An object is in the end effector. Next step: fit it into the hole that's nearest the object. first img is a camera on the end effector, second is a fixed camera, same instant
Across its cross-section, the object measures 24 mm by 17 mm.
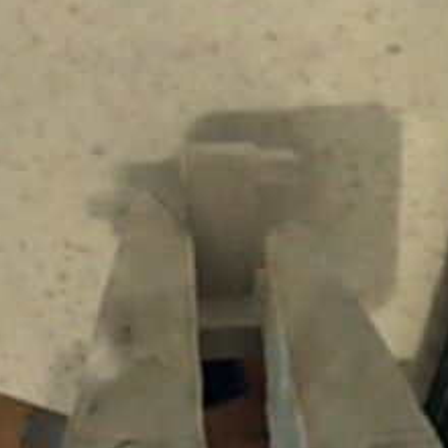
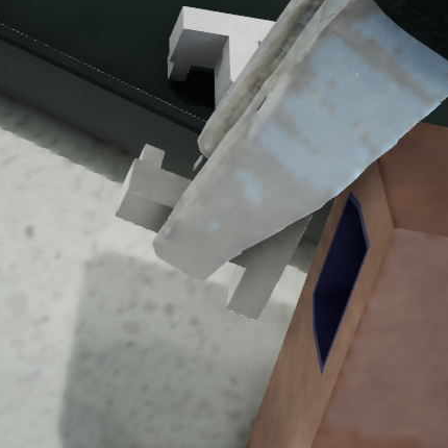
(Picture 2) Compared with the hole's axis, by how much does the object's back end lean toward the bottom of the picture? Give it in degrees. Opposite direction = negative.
-12
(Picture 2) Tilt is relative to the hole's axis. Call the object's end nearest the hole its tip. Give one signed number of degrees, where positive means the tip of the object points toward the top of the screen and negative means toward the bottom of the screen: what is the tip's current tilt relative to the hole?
-12
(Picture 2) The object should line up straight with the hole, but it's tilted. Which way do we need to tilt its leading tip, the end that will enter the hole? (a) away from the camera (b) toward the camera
a
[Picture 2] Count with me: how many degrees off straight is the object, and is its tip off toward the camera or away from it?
5 degrees, toward the camera.
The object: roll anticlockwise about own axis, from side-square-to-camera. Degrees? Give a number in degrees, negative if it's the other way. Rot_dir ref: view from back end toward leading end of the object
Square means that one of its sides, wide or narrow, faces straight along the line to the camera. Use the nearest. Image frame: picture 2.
-30
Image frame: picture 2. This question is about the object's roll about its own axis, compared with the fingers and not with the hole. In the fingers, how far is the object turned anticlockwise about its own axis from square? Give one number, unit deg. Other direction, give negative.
1
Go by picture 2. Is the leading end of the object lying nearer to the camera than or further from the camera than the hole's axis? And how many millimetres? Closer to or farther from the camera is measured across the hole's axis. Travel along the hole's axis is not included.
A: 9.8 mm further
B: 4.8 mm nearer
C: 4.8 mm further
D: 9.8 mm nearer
A
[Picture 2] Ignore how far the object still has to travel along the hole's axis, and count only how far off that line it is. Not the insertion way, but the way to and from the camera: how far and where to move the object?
9.8 mm closer to the camera
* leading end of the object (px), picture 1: (237, 320)
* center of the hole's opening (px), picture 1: (185, 374)
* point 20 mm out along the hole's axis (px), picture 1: (159, 265)
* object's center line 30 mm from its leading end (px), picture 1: (239, 147)
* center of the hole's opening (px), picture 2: (337, 277)
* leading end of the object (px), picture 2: (288, 242)
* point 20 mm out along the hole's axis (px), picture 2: (224, 256)
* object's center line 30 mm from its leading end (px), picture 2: (127, 178)
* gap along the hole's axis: 7.1 mm
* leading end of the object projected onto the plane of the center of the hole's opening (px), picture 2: (327, 249)
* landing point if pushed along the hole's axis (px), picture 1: (245, 357)
